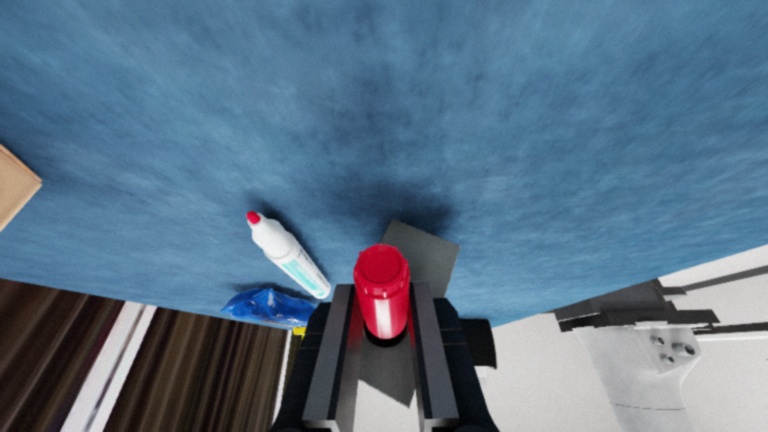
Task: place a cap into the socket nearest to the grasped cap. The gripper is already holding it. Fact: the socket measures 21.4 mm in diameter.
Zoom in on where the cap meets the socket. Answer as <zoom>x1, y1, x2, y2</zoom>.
<zoom>320, 230, 480, 390</zoom>
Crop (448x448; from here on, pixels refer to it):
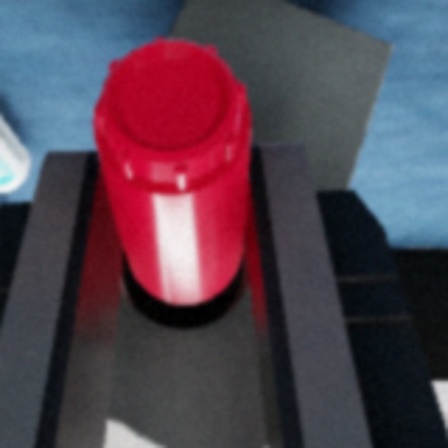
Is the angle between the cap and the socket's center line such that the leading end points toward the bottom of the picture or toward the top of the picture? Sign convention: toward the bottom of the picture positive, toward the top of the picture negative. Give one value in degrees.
10
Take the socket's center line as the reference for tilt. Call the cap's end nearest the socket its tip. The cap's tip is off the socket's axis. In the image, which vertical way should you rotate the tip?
Up
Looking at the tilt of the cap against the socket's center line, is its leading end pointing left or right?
Right
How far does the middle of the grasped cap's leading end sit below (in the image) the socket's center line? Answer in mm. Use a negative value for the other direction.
0
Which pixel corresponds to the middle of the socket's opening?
x=183, y=247
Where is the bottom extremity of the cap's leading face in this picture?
x=184, y=306
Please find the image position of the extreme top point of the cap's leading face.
x=184, y=185
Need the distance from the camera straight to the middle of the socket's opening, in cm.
10.7 cm
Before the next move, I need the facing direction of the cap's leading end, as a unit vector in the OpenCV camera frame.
[0.04, 0.65, 0.76]
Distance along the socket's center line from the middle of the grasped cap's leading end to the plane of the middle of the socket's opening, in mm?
Unclear from nearly end-on: probably 0 to 11 mm. A side view would settle it.
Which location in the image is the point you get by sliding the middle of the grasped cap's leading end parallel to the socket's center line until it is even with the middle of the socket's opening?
x=184, y=244
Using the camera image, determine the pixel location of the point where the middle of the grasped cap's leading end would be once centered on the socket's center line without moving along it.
x=184, y=245
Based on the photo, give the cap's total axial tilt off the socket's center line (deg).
11
